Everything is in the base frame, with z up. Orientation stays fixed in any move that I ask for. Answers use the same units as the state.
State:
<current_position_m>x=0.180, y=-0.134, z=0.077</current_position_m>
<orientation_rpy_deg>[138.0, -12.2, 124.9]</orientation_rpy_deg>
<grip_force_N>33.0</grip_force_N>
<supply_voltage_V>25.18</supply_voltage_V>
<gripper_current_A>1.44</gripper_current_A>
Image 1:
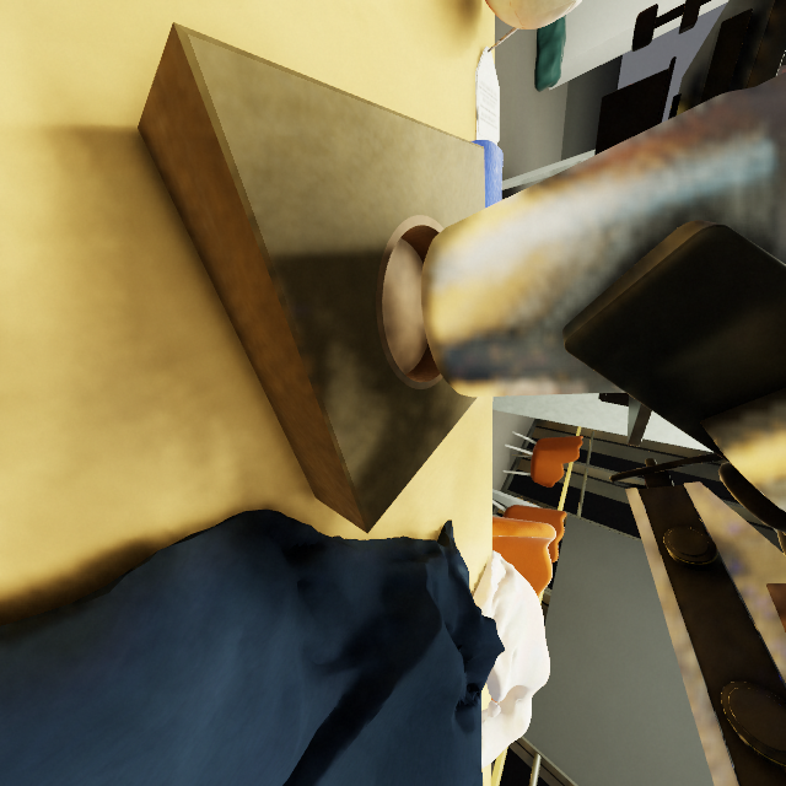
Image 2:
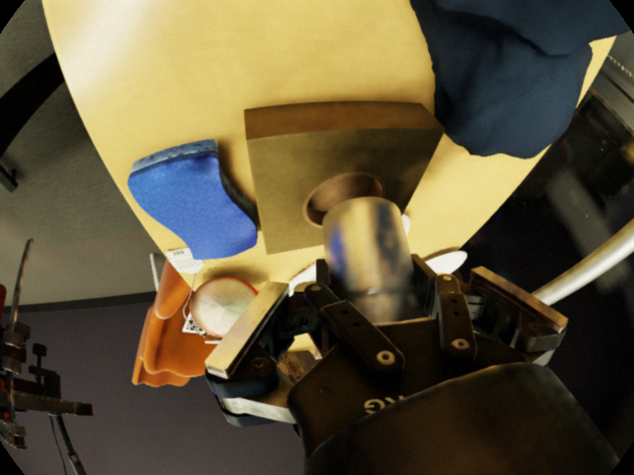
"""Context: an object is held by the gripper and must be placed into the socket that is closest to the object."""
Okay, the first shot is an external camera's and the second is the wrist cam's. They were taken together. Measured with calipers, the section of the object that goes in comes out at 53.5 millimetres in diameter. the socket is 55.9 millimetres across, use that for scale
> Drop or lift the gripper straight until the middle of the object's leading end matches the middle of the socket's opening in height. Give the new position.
x=0.180, y=-0.134, z=0.065
